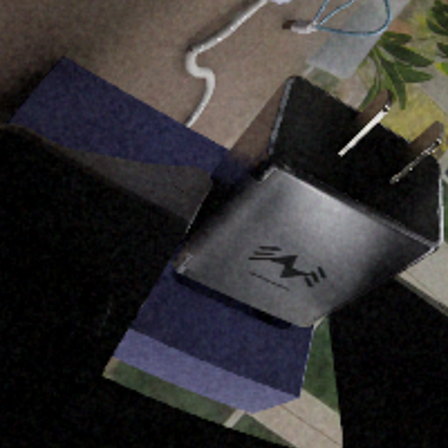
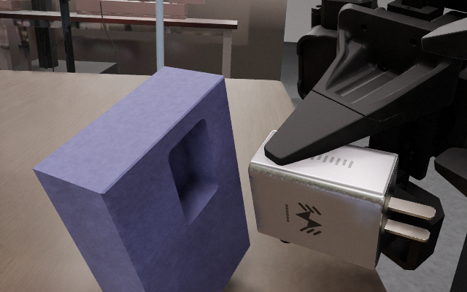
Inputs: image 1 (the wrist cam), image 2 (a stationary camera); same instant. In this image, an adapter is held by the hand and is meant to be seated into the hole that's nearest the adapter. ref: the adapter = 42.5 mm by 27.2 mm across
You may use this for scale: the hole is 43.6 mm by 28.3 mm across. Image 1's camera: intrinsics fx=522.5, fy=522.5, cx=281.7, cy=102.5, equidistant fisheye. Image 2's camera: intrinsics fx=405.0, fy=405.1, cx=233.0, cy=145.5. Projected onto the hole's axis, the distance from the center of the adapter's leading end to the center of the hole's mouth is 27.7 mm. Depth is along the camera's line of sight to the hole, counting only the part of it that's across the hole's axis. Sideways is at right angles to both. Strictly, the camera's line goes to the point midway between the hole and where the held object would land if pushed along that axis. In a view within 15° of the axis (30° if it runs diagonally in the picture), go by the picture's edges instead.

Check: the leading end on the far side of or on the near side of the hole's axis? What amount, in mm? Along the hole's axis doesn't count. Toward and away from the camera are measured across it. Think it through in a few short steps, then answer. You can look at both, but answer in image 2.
Image 2: leading end at (265, 181), hole at (196, 173)
Image 1: leading end at (251, 260), hole at (241, 271)
Let g be the gap along the axis, d the offset away from image 2's camera, and s the offset downward in image 2
s ≈ -4.7 mm
In image 2 it looks 30.5 mm out along the axis: 0.86 g + 0.51 d + 0.01 s = 30.5
In image 1 it looks 4.1 mm out along the axis: 0.57 g - 0.77 d + 0.3 s = 4.1
Solving: g = 27.6 mm, d = 13.3 mm
Final answer: Far side, 13.3 mm

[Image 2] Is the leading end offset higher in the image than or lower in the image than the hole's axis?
Higher

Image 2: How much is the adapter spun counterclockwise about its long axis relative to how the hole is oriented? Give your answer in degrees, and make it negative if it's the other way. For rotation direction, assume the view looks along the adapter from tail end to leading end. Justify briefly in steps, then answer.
Across its leading end, its midline runs from (251, 203) to (277, 162)
Matched to the hole, that would run from (251, 202) to (277, 163)
So it's rolled about 1° counterclockwise
Final answer: 1
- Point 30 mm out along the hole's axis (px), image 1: (285, 231)
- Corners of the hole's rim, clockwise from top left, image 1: (195, 209), (304, 263), (289, 333), (168, 278)
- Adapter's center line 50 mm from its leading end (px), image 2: (382, 212)
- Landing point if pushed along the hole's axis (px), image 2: (212, 167)
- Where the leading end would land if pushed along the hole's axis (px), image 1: (213, 294)
